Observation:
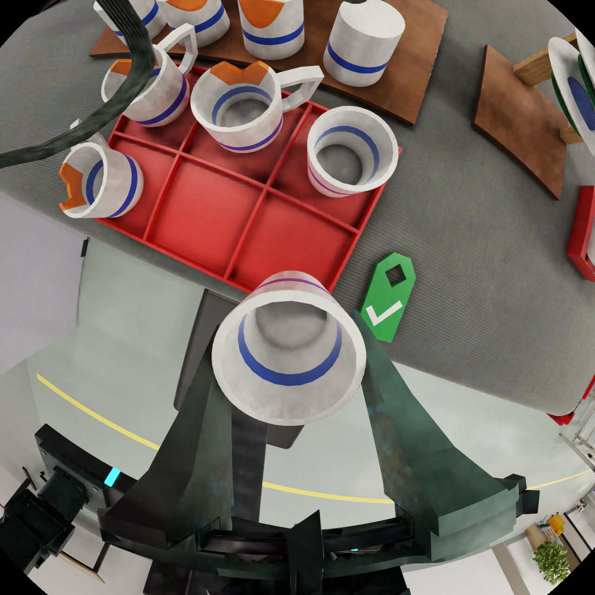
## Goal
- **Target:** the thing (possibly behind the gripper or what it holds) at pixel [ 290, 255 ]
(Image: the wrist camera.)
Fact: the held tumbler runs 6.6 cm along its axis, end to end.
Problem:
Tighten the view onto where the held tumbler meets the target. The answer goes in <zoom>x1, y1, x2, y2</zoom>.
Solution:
<zoom>160, 120, 460, 420</zoom>
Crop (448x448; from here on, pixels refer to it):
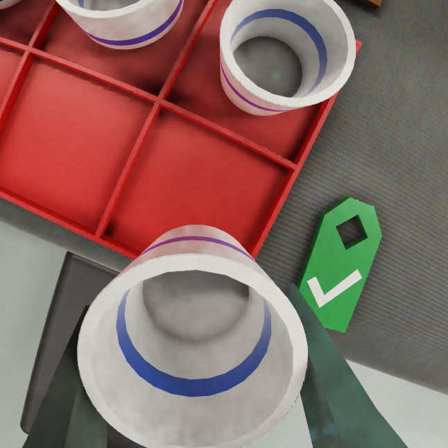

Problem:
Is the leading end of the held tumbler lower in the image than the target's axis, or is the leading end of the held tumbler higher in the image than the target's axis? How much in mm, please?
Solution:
Lower, 24.1 mm

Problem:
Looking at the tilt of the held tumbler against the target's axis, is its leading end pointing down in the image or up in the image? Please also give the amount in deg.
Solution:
0 degrees

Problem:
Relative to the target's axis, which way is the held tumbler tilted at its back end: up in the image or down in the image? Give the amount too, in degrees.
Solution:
0 degrees

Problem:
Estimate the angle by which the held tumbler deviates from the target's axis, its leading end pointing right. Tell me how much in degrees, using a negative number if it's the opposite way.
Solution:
1

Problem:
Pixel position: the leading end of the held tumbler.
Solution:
x=196, y=282

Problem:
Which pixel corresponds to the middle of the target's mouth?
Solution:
x=195, y=202

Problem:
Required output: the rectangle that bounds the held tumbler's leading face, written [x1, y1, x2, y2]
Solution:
[138, 224, 254, 336]

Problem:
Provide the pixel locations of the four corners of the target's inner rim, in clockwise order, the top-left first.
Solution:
x=159, y=103, x=295, y=169, x=228, y=297, x=98, y=238

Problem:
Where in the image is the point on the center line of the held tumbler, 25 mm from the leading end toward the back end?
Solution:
x=194, y=305

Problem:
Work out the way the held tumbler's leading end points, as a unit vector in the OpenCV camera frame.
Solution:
[-0.01, -0.25, 0.97]

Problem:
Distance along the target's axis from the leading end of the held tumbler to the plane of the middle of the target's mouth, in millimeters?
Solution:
Hard to tell when looking along the axis: roughly 49 to 70 mm. A look from the side would settle it.

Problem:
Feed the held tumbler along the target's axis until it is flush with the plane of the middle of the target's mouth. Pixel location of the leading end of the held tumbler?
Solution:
x=196, y=249
